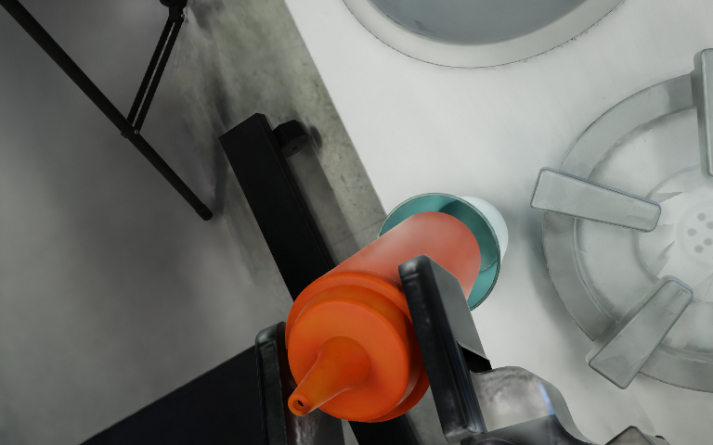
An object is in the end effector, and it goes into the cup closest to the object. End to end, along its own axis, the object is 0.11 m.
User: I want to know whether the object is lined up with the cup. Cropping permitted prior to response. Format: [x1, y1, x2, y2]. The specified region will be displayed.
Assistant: [240, 145, 540, 445]
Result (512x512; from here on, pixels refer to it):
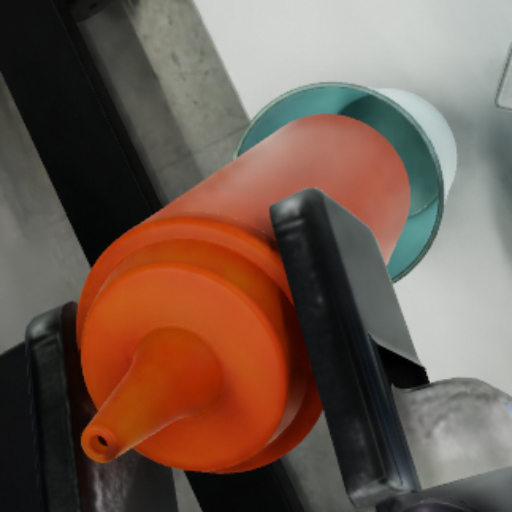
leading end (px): x=329, y=191
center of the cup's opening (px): x=331, y=191
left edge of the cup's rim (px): x=233, y=185
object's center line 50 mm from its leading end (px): x=267, y=265
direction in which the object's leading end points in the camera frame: [0.33, -0.18, 0.93]
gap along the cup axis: 3.1 mm
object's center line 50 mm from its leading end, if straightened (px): x=258, y=236
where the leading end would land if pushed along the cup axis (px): x=332, y=189
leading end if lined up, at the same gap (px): x=328, y=193
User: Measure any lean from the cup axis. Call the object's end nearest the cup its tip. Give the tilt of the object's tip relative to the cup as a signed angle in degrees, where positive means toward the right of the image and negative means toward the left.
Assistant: -1.7°
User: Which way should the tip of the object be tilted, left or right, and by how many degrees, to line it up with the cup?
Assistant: Right, 1.7 degrees
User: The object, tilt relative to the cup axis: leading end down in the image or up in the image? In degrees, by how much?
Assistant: up, 5.3°
